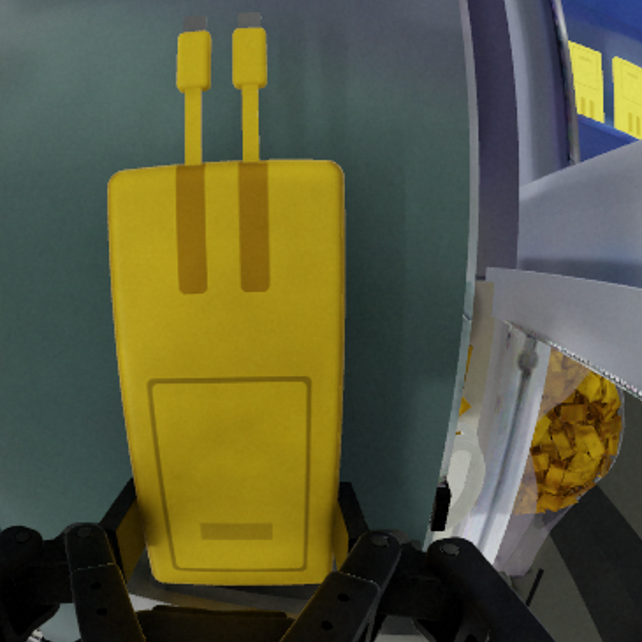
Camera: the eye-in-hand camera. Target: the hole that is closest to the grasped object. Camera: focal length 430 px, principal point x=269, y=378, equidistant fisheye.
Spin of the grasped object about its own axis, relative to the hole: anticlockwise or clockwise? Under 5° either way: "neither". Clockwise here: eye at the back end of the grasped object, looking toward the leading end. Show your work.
Across its leading end, its midline runs from x=159, y=573 to x=326, y=573
Matched to the hole, that would run from x=164, y=562 to x=326, y=585
So it's rolled about 12° anticlockwise
=> anticlockwise
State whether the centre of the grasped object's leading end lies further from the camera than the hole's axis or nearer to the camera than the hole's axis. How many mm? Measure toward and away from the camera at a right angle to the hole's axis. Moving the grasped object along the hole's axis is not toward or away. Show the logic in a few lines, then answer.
Leading end at x=242, y=575, hole at x=243, y=584
Gap along the axis ≈ 1.4 mm
Pushed straight in, it lands at x=242, y=578
Its miss has a component of 6.5 px further from the camera
Scale that way ≈ 1.73 px/mm
Offset = 6.5 / 1.73 = 3.8 mm
=> further, 3.8 mm
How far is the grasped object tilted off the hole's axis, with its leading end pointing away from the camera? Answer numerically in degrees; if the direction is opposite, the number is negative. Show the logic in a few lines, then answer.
Leading end at x=242, y=575
50 mm back along its center line: x=234, y=462
If it were straight, that would be at x=236, y=462
The difference has a component of 0.1 px further from the camera
At about 1.4 px/mm, that's 0.1 / 1.4 = 0.1 mm
Its back end leans asin(0.1 / 50) = 0° that way
=> 0
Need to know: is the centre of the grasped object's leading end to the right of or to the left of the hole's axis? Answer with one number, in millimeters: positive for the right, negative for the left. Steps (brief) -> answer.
Leading end at x=242, y=575, hole at x=243, y=584
Gap along the axis ≈ 1.4 mm
Pushed straight in, it lands at x=242, y=578
Its miss has a component of 0.4 px to the left
Scale that way ≈ 2.62 px/mm
Offset = 0.4 / 2.62 = 0.2 mm
=> -0.2
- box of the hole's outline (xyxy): [144, 552, 341, 617]
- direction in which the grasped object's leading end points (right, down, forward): [0.02, 0.96, 0.28]
